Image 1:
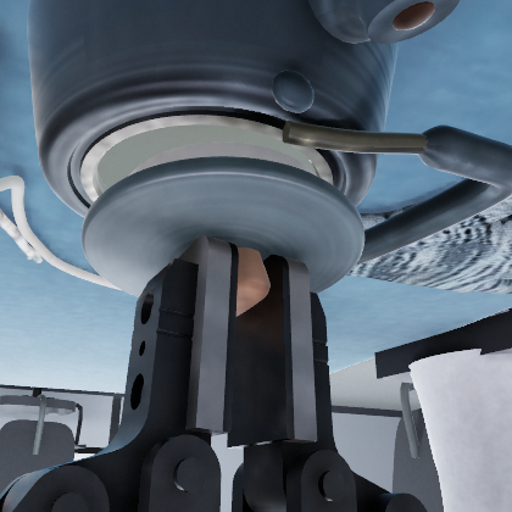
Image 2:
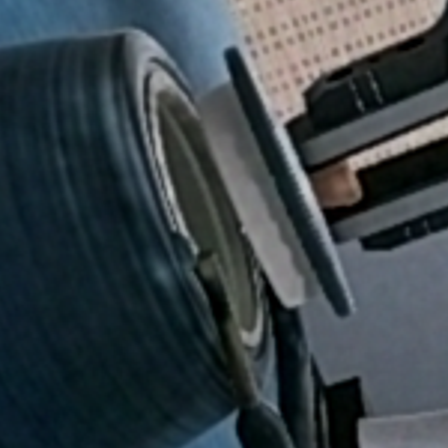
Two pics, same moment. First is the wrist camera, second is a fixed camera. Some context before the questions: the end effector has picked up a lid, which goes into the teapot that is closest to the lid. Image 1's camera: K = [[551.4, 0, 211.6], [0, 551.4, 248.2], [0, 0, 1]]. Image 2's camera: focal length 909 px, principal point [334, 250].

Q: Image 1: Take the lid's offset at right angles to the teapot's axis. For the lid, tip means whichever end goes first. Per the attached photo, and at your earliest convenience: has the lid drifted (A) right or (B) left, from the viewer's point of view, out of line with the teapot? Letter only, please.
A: A

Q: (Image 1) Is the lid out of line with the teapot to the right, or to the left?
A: right

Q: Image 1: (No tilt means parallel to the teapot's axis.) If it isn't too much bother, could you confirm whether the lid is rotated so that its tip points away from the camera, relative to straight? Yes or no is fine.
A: Yes

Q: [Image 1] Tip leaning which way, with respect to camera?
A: Away from the camera.

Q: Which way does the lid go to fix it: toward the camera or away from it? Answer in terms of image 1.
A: Away from the camera, 2.2 mm.

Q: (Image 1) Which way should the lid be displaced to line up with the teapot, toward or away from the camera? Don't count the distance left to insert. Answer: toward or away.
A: away

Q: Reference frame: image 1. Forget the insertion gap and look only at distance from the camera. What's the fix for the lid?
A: Move it away from the camera.
